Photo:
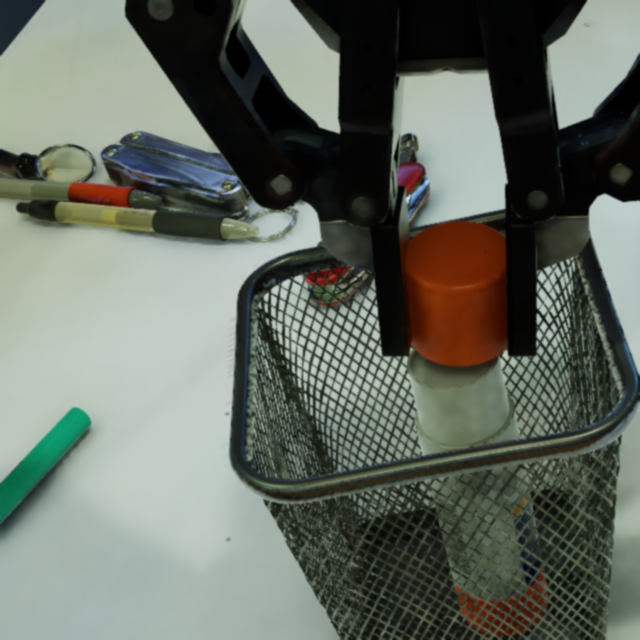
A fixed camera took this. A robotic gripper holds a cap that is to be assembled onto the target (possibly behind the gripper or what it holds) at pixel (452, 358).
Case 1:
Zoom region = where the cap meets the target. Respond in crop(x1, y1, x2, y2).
crop(390, 190, 590, 390)
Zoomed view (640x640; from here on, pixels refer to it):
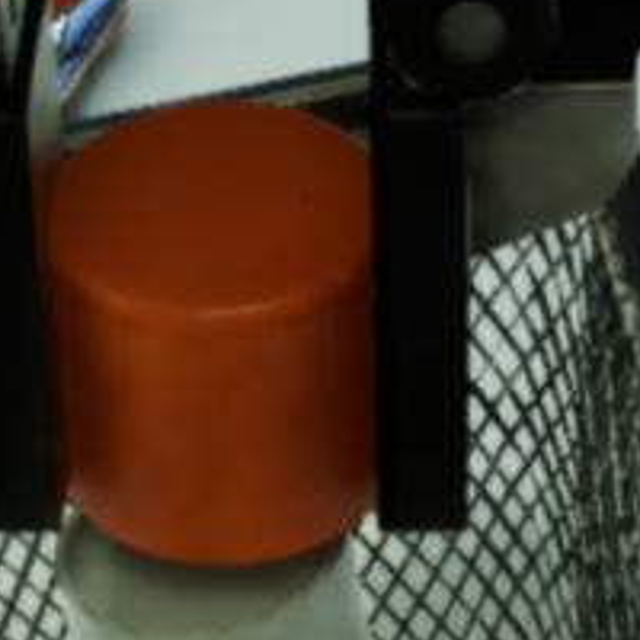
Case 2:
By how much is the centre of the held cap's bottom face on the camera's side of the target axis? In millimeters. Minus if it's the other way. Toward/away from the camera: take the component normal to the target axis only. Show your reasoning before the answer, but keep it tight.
Lower end at (229, 447), target at (200, 539)
Gap along the axis ≈ 6.9 mm
Pushed straight on, it lands at (242, 513)
Its miss has a component of 17.1 px away from the camera
Scale that way ≈ 7.89 px/mm
Offset = 17.1 / 7.89 = 2.2 mm
Final answer: -2.2
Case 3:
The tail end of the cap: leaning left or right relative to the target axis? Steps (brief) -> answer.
Lower end at (229, 447)
20 mm back along its center line: (217, 254)
If it were straight, that would be at (189, 247)
The difference has a component of 26.3 px right
At about 13.1 px/mm, that's 26.3 / 13.1 = 2.0 mm
Its tail end leans asin(2.0 / 20) = 6° that way, so its lower end points left
Final answer: right
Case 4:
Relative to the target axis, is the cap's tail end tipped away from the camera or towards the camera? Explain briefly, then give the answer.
Lower end at (229, 447)
20 mm back along its center line: (217, 254)
If it were straight, that would be at (189, 247)
The difference has a component of 10.9 px towards the camera
At about 7.6 px/mm, that's 10.9 / 7.6 = 1.4 mm
Its tail end leans asin(1.4 / 20) = 4° that way, so its lower end points away from the camera
Final answer: towards
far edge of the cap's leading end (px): (207, 336)
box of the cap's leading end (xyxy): [58, 334, 403, 566]
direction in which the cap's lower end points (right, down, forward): [0.12, 0.74, 0.66]
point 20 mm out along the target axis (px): (159, 344)
